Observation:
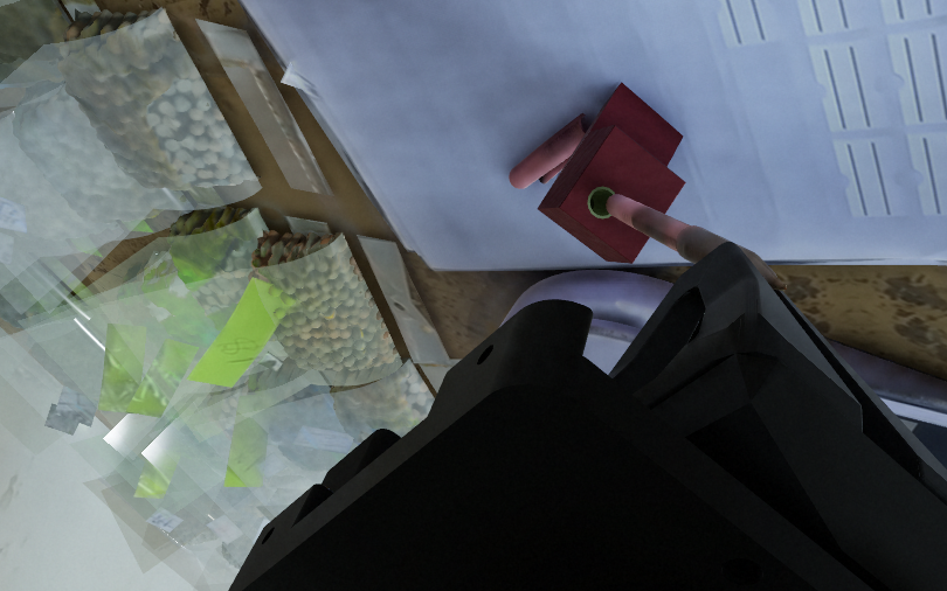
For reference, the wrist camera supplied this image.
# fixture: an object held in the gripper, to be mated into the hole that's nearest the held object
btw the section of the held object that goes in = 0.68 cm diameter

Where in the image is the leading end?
x=615, y=204

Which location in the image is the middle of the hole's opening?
x=602, y=202

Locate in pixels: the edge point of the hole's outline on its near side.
x=590, y=203

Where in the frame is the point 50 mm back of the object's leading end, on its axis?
x=664, y=228

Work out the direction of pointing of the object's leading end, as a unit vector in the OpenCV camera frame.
[-0.19, -0.20, 0.96]

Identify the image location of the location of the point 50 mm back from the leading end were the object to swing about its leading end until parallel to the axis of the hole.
x=688, y=199

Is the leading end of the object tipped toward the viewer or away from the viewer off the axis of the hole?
Away

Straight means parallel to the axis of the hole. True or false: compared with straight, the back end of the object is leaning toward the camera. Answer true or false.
true

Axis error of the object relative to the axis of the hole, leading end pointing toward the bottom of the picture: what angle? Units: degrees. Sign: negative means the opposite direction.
-8

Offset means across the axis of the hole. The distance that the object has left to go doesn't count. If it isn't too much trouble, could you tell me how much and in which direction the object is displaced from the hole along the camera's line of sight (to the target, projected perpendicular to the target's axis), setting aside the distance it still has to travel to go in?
3.1 mm away from the camera

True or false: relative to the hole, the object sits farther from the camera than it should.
True
